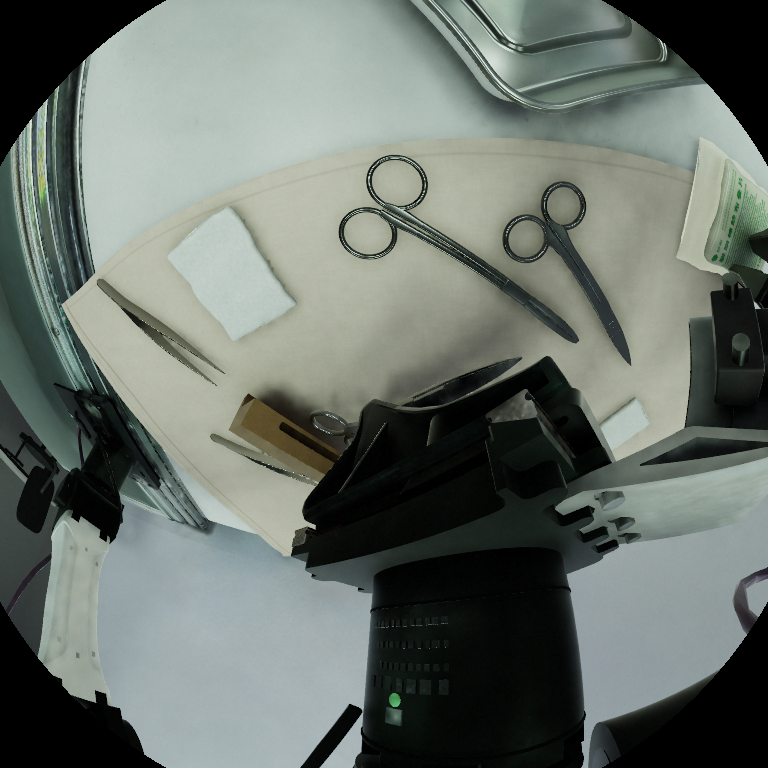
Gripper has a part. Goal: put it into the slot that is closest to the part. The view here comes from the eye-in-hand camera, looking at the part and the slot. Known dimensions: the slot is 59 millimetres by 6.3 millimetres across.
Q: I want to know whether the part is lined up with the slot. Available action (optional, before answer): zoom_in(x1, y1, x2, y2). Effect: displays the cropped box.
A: zoom_in(180, 190, 600, 610)
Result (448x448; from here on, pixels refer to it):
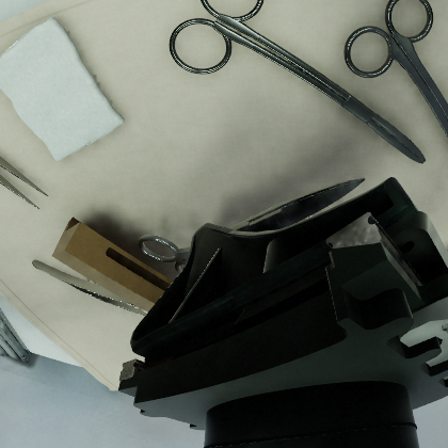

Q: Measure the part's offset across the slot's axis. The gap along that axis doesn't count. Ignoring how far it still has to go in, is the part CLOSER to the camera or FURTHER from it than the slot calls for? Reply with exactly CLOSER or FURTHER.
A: FURTHER

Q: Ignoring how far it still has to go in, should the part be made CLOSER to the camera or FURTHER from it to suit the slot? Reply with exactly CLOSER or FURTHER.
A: CLOSER

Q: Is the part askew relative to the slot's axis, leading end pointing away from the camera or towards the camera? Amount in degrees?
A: 1 degree towards

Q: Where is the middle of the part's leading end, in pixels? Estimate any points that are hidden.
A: (166, 265)

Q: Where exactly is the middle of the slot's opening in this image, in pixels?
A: (144, 273)

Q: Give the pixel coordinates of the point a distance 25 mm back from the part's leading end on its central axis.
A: (188, 256)

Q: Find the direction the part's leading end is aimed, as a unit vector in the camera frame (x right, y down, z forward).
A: [-0.64, 0.35, 0.68]

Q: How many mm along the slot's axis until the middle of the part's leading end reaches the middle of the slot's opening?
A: 6 mm

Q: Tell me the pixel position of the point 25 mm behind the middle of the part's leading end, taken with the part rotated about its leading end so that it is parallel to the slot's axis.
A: (188, 261)
